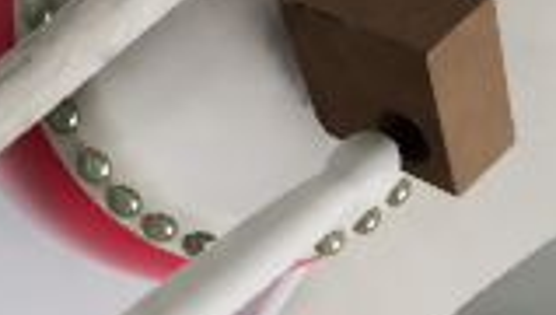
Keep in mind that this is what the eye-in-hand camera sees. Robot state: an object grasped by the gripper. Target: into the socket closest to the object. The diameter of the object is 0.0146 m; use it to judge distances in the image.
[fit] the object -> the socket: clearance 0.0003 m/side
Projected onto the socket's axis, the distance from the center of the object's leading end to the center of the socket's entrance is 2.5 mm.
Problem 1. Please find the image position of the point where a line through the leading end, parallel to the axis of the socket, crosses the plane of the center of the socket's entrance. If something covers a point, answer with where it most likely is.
(398, 137)

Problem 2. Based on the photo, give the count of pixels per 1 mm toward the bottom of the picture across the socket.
4.5

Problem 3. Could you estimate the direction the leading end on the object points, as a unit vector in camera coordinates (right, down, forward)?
[0.74, -0.59, 0.33]

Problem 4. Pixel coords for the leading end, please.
(390, 144)

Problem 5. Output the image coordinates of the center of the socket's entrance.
(403, 137)

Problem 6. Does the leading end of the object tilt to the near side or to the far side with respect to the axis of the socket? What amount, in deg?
7° to the far side

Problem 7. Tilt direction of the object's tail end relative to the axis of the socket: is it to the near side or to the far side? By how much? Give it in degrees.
7° to the near side

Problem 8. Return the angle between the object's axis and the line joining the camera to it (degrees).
57

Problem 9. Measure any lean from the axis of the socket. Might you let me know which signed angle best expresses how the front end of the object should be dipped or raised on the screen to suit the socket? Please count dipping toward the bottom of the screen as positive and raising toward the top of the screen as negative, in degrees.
-4°

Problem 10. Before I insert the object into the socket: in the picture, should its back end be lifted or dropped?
Dropped
